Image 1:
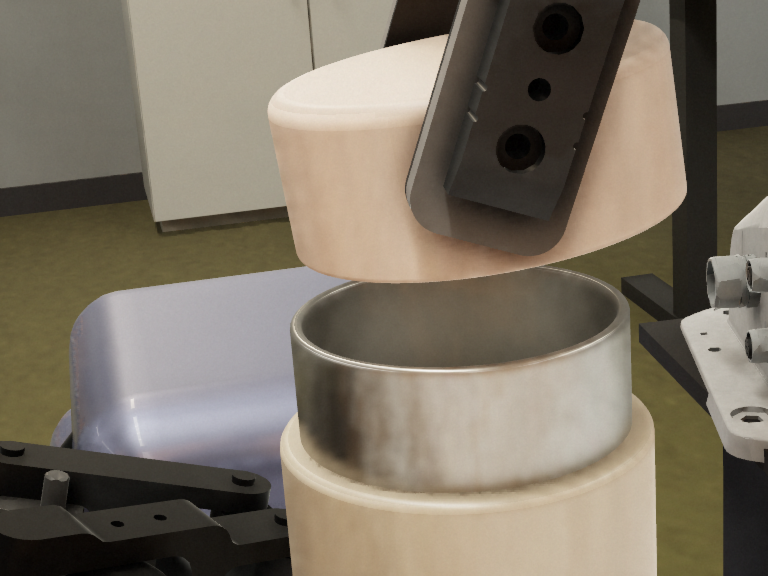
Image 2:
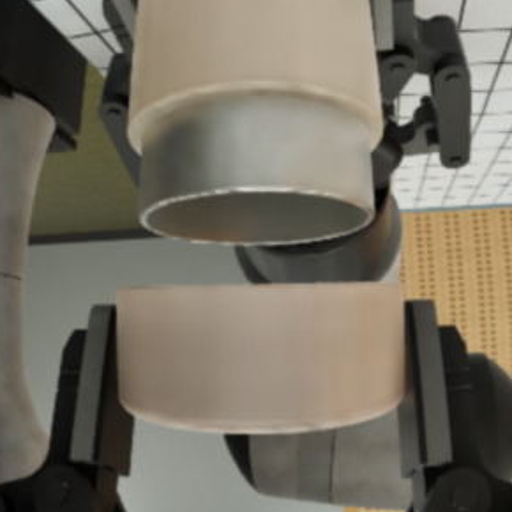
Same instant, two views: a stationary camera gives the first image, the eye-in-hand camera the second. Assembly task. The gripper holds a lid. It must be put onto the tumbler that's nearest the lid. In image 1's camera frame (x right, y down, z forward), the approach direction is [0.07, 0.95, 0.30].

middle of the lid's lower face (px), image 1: [489, 216]
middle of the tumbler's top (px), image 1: [458, 309]
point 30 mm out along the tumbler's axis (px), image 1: [447, 132]
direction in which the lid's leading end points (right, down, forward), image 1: [0.18, 0.94, 0.30]
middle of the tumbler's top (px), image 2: [256, 223]
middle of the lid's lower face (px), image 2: [259, 285]
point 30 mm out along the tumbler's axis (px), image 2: [258, 350]
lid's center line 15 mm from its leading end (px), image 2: [260, 352]
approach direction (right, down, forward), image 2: [-0.02, -0.98, 0.20]
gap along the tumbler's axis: 16 mm
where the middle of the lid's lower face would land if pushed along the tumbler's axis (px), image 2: [258, 217]
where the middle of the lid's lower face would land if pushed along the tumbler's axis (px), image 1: [493, 307]

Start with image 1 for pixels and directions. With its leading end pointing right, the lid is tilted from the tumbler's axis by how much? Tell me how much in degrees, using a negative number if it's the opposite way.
6

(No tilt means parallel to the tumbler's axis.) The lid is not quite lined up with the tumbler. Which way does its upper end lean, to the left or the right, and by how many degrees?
To the left, 6°

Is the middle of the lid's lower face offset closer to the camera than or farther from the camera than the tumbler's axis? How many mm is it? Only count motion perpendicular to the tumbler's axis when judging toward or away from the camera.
0 mm

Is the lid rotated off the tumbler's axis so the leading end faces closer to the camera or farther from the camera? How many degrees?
1 degree farther
